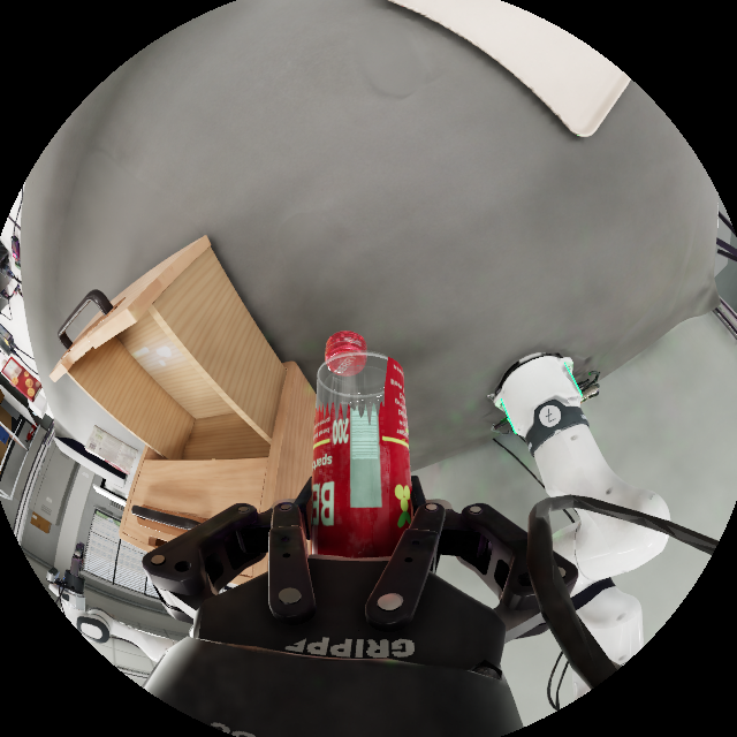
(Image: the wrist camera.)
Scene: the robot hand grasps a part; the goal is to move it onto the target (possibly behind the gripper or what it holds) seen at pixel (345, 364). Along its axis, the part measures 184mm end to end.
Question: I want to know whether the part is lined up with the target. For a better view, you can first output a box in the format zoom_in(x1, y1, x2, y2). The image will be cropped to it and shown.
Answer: zoom_in(260, 330, 490, 560)
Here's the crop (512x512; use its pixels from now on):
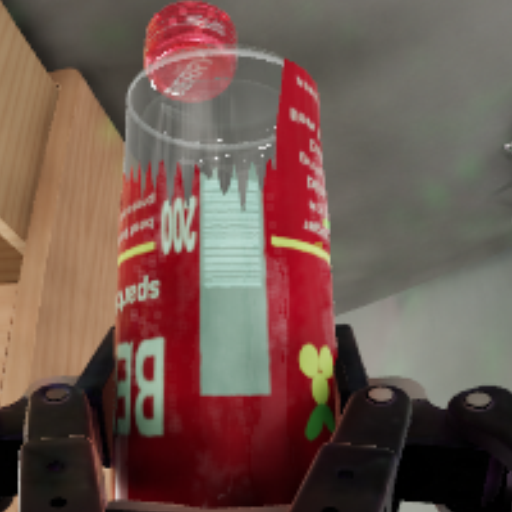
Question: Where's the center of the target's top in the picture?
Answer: (189, 75)
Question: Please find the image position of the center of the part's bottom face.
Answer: (222, 92)
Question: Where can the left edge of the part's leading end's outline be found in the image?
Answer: (135, 91)
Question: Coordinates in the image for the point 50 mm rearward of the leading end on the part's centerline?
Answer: (223, 263)
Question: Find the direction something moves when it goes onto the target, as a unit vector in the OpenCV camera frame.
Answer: [-0.03, -0.72, 0.69]
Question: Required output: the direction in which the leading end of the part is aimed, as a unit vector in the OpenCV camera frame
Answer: [-0.02, -0.84, 0.54]
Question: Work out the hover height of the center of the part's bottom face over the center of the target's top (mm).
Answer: 7 mm
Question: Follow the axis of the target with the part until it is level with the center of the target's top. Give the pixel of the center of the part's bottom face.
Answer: (221, 76)
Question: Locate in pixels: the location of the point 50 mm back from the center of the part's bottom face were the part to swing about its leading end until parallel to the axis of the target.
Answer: (223, 249)
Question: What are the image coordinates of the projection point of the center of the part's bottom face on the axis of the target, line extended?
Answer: (189, 91)
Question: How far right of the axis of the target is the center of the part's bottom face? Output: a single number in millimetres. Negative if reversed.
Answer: 9
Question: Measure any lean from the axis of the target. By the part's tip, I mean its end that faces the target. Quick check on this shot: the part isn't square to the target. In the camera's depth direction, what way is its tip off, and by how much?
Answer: Toward the camera, 11°
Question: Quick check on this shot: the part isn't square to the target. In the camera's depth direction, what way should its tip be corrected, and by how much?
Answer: Away from the camera, 11°
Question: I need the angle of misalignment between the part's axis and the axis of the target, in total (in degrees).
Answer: 11°
